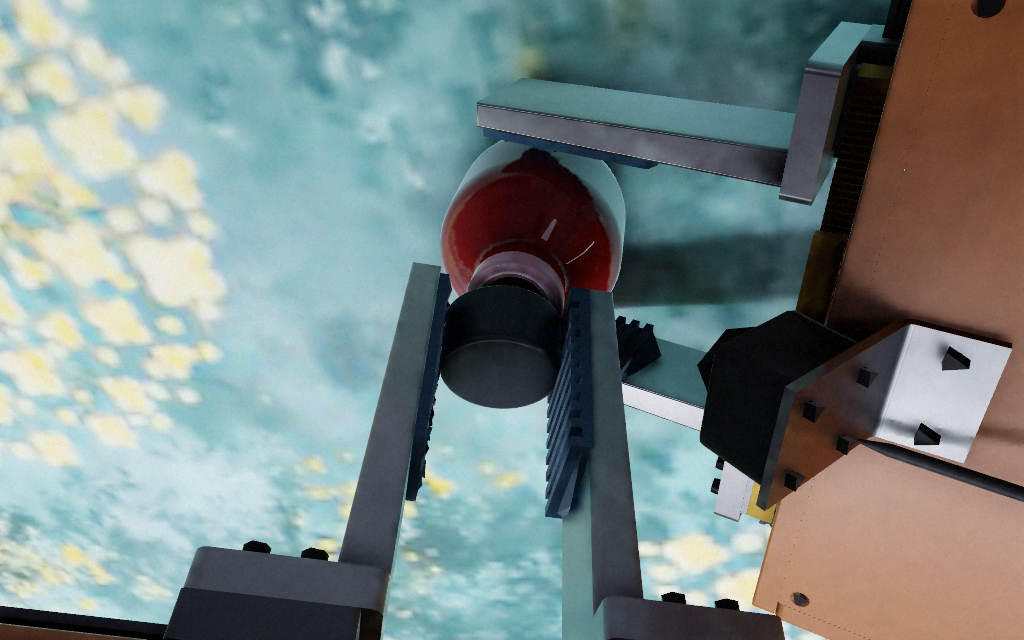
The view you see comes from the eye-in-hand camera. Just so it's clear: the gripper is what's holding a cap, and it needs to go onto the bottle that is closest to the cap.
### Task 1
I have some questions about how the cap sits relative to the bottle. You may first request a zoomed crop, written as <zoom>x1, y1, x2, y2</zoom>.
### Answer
<zoom>370, 230, 570, 430</zoom>
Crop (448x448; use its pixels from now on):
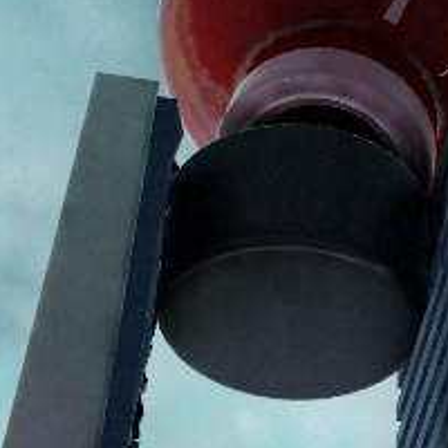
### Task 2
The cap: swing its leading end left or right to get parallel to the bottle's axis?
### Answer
Right
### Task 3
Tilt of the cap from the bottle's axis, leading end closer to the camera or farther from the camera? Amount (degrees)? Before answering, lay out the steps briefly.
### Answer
If it were straight, the cap would be seen about 34° from end-on
It's seen about 49° from end-on
Its tail end leans 49 - 34 = 15° farther from the camera, so its leading end points closer to the camera
Final answer: Closer, 15 degrees
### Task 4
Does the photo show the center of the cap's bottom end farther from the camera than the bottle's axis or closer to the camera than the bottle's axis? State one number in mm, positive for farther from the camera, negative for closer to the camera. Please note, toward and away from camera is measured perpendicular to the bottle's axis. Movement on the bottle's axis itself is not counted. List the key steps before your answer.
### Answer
Leading end at (297, 214), bottle at (322, 172)
Gap along the axis ≈ 4.3 mm
Pushed straight on, it lands at (305, 191)
Its miss has a component of 23.0 px farther from the camera
Scale that way ≈ 8.41 px/mm
Offset = 23.0 / 8.41 = 2.7 mm
Final answer: 2.7
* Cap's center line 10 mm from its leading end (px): (292, 294)
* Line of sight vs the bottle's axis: 33 degrees
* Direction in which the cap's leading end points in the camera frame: [0.05, -0.75, 0.66]
